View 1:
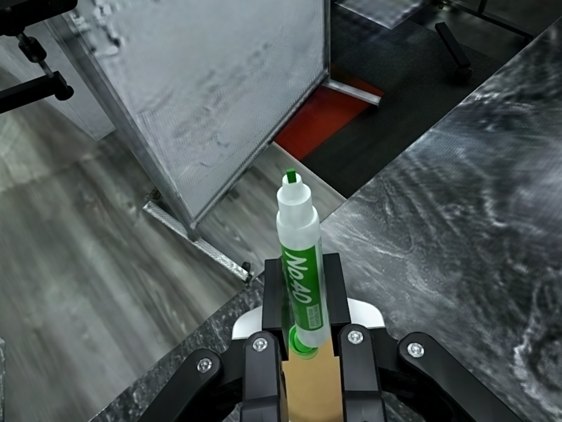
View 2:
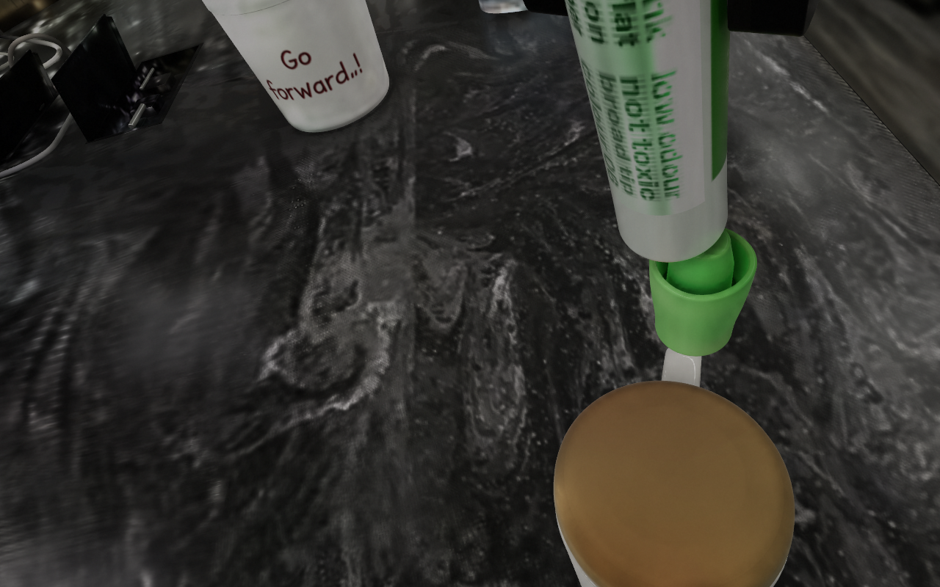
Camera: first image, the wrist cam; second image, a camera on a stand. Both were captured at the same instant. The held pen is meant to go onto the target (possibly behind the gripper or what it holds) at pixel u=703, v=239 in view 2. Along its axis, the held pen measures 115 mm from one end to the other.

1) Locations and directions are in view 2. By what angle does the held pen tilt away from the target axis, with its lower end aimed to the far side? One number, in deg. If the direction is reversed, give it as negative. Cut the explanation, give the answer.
+12
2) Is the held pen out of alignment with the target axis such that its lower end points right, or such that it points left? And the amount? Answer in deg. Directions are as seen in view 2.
Right, 4 degrees
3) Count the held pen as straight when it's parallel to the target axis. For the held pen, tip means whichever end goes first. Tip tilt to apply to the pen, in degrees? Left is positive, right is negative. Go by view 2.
+4°
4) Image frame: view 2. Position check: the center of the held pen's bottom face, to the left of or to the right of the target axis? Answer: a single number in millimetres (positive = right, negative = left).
-6
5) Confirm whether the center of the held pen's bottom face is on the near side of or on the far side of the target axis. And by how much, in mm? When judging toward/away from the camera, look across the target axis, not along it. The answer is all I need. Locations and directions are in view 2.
Far side, 1 mm
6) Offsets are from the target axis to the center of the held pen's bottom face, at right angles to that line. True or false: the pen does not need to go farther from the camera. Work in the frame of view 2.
True
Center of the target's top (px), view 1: (303, 335)
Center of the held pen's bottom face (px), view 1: (313, 332)
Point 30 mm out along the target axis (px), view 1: (298, 320)
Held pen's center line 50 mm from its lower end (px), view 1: (306, 279)
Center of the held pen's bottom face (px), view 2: (671, 218)
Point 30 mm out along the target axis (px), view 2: (721, 91)
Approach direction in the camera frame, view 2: [0.24, 0.60, 0.76]
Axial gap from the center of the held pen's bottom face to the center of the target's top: 3 mm
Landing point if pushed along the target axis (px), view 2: (670, 231)
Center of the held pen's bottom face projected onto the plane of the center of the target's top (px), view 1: (313, 333)
